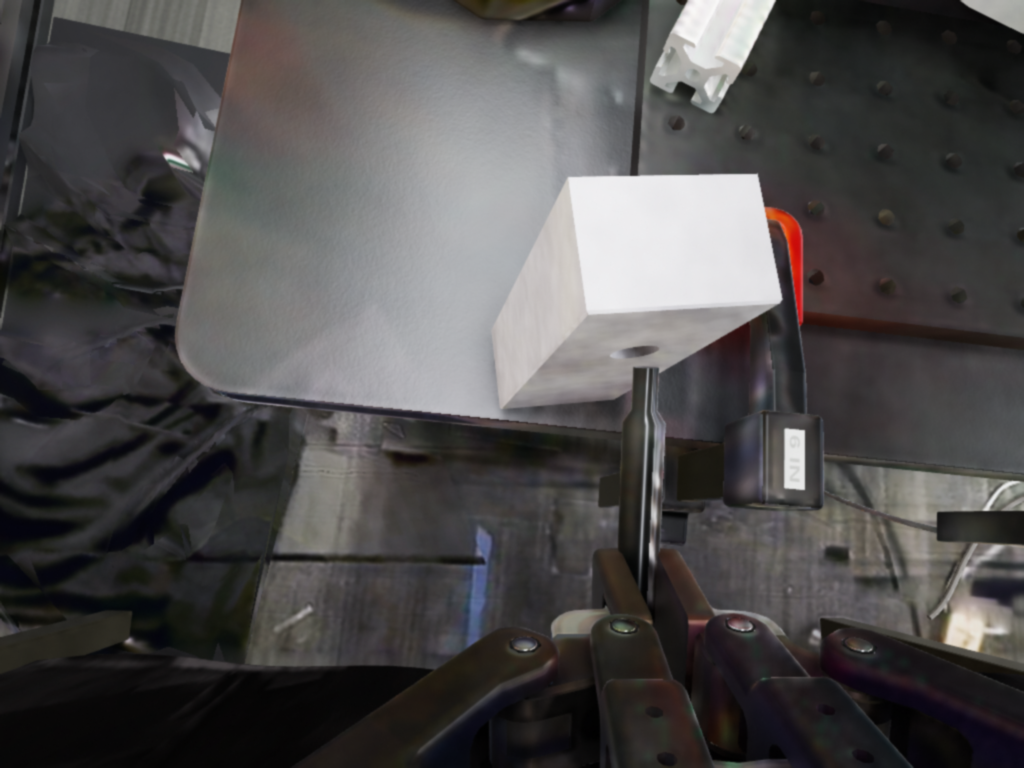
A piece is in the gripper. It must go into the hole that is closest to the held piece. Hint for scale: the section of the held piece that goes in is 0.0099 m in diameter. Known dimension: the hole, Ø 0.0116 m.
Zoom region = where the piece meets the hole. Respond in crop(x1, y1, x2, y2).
crop(550, 300, 770, 520)
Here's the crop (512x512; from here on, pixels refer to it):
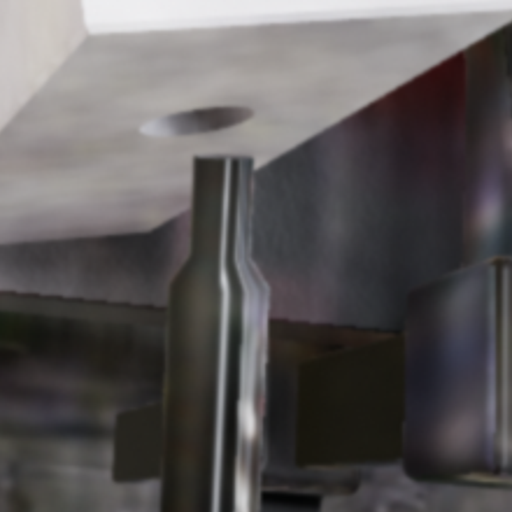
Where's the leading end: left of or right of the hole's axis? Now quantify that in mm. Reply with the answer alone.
right, 2.0 mm
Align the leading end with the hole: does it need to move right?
no
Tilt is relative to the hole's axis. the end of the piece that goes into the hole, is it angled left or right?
right
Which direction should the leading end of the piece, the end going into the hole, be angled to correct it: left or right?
left
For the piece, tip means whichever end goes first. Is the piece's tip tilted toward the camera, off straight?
Yes.
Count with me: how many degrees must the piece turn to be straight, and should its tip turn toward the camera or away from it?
15 degrees, away from the camera.
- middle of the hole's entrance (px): (197, 121)
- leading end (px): (223, 156)
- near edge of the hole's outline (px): (195, 109)
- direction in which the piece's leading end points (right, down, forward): [0.02, -0.99, -0.10]
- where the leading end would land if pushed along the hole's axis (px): (217, 118)
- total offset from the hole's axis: 2.1 mm
